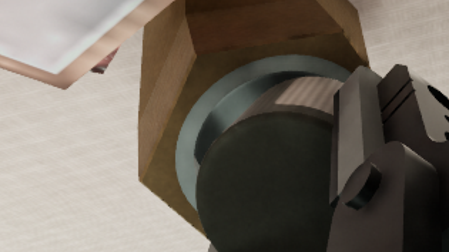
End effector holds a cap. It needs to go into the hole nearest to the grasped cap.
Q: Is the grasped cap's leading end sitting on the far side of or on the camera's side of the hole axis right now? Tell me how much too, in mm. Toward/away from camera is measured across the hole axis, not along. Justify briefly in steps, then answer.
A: Leading end at (316, 150), hole at (284, 150)
Gap along the axis ≈ 7.3 mm
Pushed straight in, it lands at (307, 132)
Its miss has a component of 5.1 px towards the camera
Scale that way ≈ 4.06 px/mm
Offset = 5.1 / 4.06 = 1.3 mm
So: Camera's side, 1.3 mm
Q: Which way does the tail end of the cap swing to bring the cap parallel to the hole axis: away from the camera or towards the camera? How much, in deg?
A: Away, 20 degrees
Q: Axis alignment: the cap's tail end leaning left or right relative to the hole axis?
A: Left
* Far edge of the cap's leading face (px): (339, 220)
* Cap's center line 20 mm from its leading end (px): (291, 197)
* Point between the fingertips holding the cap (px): (330, 195)
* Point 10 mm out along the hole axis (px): (295, 176)
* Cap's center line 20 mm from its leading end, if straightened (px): (349, 212)
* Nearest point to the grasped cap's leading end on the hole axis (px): (292, 169)
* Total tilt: 29 degrees
